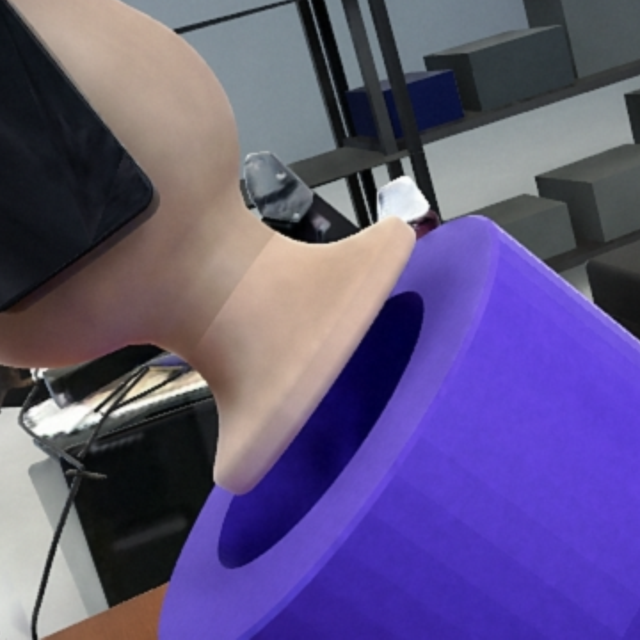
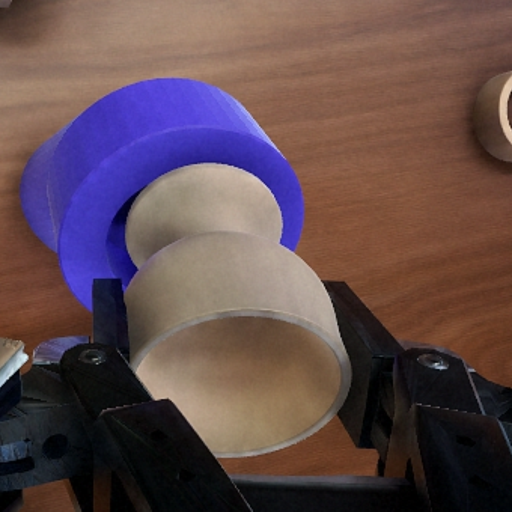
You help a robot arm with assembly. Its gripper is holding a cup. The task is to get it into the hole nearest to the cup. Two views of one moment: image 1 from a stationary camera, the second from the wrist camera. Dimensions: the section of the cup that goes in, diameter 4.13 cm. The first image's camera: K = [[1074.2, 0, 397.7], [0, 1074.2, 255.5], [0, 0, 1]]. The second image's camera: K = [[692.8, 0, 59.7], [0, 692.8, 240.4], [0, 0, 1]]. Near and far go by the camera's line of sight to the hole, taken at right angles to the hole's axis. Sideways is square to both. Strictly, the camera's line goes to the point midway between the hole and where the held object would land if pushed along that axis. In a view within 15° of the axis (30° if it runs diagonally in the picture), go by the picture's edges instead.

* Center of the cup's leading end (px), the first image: [331, 362]
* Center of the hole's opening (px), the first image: [318, 422]
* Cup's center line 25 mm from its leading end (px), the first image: [169, 254]
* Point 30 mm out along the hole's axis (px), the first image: [133, 288]
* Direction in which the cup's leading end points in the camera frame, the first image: [0.82, 0.56, 0.07]
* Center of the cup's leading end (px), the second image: [201, 226]
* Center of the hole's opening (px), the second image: [182, 240]
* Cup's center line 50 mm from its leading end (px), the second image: [228, 363]
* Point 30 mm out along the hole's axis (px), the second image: [212, 308]
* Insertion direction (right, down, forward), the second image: [-0.11, -0.57, 0.82]
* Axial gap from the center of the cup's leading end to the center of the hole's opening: 4 mm
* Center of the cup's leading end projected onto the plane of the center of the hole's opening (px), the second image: [196, 217]
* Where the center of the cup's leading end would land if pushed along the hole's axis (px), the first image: [356, 381]

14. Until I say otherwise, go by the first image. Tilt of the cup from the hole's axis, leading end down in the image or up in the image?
Up

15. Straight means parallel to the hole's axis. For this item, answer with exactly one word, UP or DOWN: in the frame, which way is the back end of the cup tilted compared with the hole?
DOWN

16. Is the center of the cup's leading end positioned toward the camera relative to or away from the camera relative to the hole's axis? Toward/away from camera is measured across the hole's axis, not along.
Toward

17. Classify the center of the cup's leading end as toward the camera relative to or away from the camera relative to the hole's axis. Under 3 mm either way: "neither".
Toward

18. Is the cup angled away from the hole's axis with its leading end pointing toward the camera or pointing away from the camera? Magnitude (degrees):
Toward, 9°

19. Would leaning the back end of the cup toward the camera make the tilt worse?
No

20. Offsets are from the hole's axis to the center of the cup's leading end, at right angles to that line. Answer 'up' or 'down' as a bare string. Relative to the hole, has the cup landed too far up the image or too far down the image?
up

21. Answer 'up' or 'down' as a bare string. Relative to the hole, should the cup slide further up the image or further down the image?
down
